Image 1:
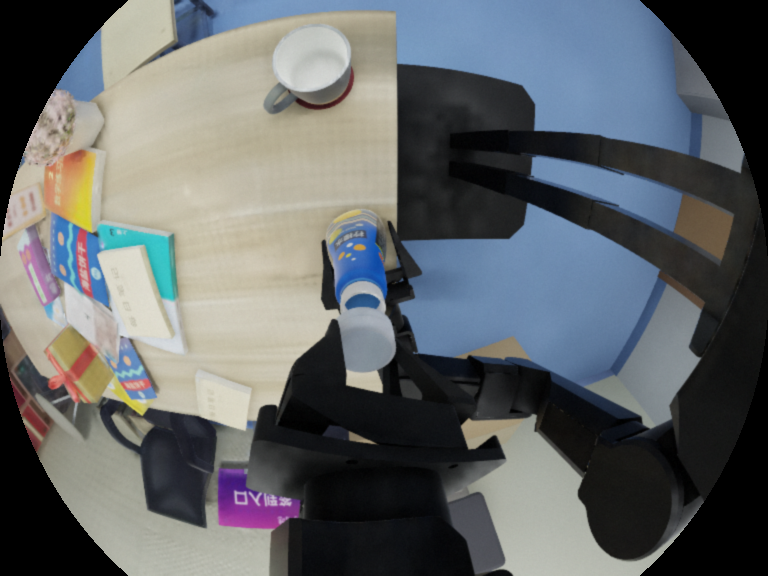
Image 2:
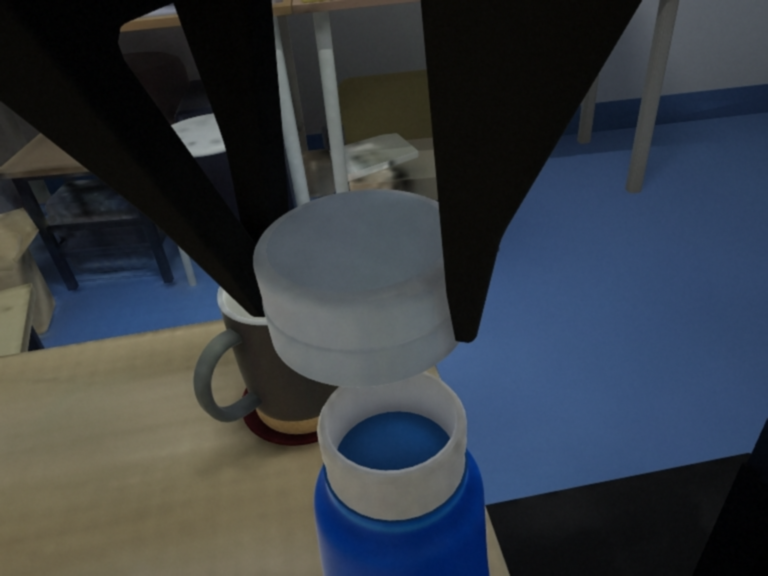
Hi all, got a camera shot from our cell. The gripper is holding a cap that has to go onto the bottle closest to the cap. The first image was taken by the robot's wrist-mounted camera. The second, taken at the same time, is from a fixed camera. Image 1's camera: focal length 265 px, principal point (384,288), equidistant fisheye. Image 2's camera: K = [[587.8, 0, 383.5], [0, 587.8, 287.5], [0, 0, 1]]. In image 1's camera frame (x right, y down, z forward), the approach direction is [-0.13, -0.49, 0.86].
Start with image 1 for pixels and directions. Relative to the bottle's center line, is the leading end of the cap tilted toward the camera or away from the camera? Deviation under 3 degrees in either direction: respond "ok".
ok
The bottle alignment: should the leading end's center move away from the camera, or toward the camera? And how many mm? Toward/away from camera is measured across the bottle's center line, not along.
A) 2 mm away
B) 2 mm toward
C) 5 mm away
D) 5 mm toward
A
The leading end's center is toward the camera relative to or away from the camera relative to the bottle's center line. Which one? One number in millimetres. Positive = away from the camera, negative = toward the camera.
-2
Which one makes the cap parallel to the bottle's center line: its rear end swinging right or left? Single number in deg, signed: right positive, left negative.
1
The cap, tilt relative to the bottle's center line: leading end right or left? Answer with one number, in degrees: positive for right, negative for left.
1
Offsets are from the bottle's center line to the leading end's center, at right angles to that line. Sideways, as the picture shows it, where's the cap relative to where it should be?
Too far left
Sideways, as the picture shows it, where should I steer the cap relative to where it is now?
Further right
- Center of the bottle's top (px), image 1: (363,310)
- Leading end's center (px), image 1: (362,331)
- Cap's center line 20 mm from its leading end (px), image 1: (363,352)
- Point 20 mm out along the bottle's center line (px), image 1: (364,326)
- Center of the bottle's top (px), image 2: (391,416)
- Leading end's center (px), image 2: (369,317)
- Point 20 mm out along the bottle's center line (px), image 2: (384,353)
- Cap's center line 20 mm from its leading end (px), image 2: (358,236)
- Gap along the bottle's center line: 29 mm
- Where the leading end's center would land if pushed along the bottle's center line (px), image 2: (380,410)
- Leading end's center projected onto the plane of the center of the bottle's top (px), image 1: (360,308)
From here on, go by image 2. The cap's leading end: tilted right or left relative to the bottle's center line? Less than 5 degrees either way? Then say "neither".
neither
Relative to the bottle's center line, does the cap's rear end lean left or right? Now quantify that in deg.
Left, 1 degree
